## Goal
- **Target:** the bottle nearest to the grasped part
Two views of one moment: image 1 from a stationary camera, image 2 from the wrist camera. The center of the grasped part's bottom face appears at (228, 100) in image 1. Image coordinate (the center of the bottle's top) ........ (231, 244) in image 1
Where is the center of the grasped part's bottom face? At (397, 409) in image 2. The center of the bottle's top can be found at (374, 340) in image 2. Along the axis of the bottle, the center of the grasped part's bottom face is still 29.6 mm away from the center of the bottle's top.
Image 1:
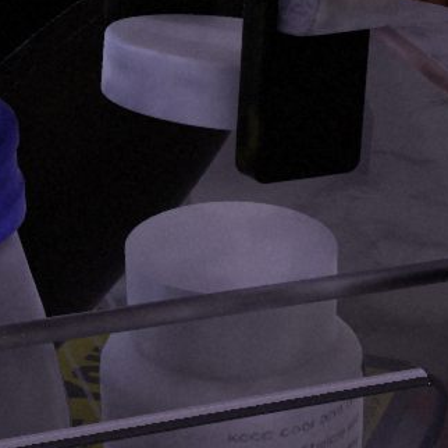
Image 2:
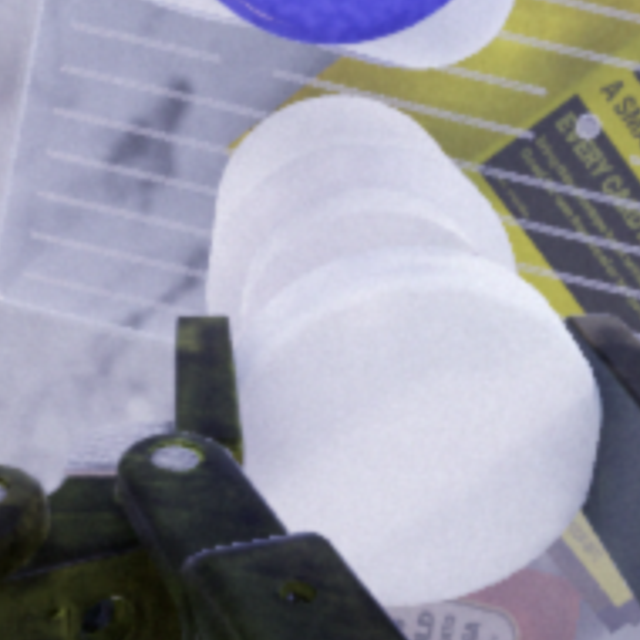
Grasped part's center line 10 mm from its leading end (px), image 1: (233, 46)
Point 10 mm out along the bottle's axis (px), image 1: (230, 197)
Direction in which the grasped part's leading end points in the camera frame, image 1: [-0.11, 0.95, 0.29]
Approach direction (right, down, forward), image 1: [0.00, 0.90, 0.43]
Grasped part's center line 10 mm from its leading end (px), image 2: (411, 450)
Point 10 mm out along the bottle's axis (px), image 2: (381, 362)
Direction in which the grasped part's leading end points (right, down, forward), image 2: [-0.02, -0.43, 0.90]
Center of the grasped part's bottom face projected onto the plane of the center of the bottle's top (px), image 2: (375, 337)
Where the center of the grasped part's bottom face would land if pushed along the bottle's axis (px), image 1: (228, 245)
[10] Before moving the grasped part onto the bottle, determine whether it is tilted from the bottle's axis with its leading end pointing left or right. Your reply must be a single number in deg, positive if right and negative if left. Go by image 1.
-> -6
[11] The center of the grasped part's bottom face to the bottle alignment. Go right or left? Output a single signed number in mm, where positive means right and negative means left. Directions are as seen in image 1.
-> 0
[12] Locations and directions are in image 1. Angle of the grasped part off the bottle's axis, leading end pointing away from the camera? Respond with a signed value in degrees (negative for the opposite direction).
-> -8
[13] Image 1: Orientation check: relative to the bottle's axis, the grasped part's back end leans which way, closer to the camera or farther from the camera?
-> Farther
